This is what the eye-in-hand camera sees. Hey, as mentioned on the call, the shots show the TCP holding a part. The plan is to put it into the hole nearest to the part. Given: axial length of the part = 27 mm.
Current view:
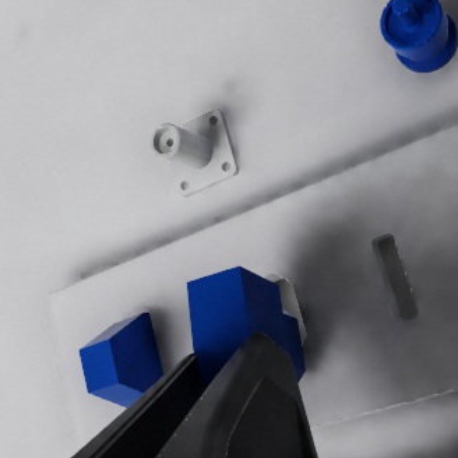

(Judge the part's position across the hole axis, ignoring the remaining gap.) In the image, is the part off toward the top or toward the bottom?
Bottom
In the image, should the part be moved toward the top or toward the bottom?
Top
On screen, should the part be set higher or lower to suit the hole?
higher
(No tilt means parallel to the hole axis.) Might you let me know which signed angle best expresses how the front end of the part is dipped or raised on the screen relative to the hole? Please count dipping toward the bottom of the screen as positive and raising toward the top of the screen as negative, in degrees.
+11°
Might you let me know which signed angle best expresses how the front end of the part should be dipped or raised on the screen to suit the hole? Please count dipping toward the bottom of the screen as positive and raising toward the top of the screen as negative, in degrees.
-11°
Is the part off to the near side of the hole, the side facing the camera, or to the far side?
near
